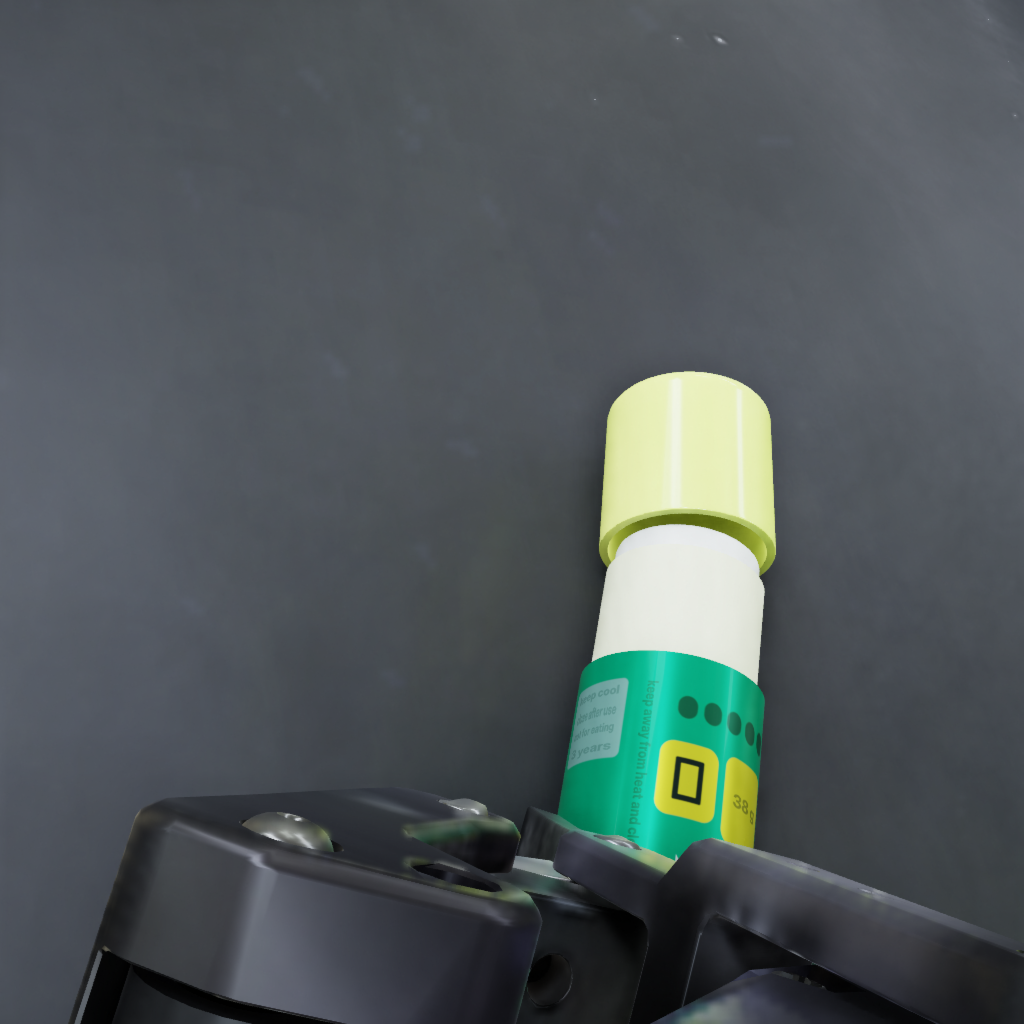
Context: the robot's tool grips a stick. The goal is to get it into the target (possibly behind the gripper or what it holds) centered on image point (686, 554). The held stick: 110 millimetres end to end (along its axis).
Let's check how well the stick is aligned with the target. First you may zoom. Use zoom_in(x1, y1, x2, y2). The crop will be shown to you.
zoom_in(390, 414, 1000, 1024)
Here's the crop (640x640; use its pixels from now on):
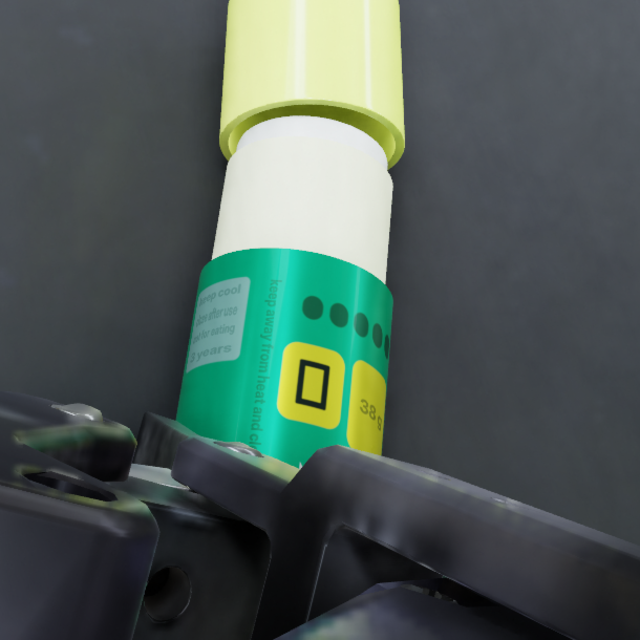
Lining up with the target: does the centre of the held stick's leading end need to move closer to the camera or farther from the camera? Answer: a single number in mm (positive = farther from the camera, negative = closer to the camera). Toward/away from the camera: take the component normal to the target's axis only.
0.9
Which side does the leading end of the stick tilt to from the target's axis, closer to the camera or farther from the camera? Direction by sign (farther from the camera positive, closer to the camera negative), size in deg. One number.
2
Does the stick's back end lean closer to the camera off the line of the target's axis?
yes
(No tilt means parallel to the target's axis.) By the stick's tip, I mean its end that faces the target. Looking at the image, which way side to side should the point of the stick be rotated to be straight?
Left
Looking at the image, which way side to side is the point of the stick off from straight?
Right
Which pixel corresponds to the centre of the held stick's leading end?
(311, 154)
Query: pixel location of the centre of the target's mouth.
(311, 146)
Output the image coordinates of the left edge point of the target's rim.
(227, 145)
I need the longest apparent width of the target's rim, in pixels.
167
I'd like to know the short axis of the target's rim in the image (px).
80
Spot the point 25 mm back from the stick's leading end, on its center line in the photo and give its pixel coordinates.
(295, 292)
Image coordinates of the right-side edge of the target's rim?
(395, 148)
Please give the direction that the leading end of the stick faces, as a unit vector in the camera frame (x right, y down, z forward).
[0.18, -0.83, 0.53]
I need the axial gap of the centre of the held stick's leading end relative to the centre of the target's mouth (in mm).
2.0
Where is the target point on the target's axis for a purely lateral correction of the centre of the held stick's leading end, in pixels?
(310, 157)
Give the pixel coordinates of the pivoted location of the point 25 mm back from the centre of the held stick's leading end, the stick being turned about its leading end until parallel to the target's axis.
(310, 295)
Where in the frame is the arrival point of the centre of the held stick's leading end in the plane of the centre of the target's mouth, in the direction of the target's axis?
(311, 144)
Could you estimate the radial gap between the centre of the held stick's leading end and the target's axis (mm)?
1.0
